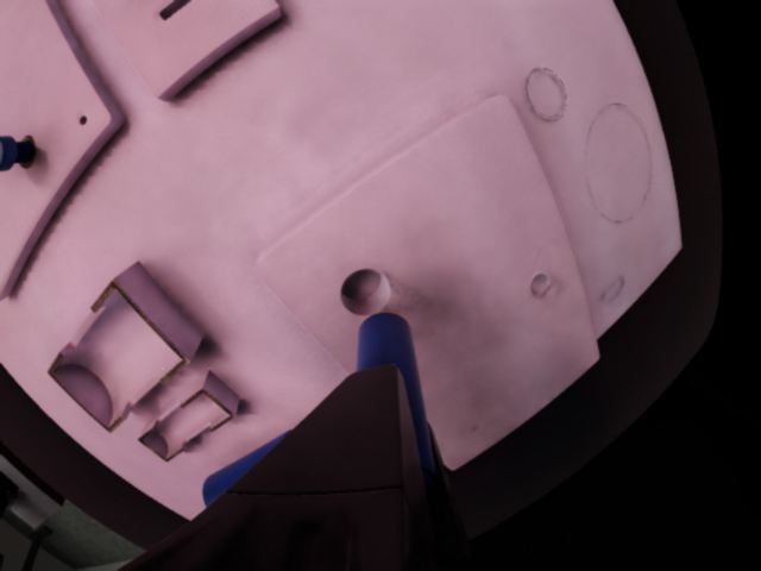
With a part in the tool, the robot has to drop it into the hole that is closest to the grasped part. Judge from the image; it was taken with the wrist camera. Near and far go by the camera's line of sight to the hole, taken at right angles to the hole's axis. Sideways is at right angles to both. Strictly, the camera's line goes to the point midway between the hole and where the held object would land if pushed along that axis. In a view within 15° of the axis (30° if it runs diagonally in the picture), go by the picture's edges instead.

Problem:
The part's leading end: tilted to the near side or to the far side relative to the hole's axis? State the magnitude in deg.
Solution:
near side, 1°
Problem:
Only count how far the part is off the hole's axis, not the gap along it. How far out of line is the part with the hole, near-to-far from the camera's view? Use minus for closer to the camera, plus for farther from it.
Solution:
+5.2 mm
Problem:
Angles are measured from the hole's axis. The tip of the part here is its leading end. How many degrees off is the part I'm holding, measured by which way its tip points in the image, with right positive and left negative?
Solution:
13°
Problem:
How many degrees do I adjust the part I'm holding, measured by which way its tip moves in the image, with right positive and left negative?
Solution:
-13°
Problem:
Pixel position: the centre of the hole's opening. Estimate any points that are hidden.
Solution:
(365, 292)
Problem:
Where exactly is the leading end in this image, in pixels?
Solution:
(385, 334)
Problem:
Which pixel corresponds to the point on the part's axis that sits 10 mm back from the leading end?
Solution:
(386, 356)
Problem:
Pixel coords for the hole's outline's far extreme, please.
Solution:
(375, 312)
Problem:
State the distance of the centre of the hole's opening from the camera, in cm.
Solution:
11.4 cm
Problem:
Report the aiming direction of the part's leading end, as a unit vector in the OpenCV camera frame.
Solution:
[-0.02, -0.45, 0.90]
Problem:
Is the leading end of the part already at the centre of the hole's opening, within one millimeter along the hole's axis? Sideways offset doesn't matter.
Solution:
no
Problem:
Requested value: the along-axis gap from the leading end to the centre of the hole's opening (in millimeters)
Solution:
20.9 mm
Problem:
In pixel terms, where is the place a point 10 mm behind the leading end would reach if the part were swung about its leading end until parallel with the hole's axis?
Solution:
(393, 352)
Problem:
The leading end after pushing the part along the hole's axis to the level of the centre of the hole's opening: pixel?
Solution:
(371, 305)
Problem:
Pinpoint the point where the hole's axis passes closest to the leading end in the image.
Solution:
(378, 320)
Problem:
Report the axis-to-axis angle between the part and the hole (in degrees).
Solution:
13°
